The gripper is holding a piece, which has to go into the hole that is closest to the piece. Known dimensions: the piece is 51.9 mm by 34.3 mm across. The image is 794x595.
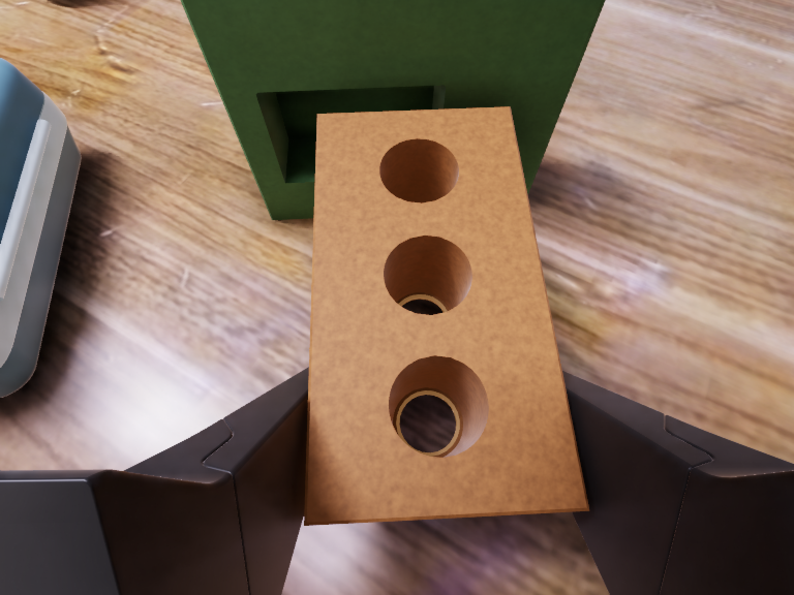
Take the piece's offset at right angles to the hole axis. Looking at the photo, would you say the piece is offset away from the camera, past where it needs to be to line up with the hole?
No

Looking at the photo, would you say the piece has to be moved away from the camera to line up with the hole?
Yes

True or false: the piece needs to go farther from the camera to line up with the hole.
True

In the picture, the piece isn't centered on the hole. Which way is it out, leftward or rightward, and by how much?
Rightward, 17.0 mm

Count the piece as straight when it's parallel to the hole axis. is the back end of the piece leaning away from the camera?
yes
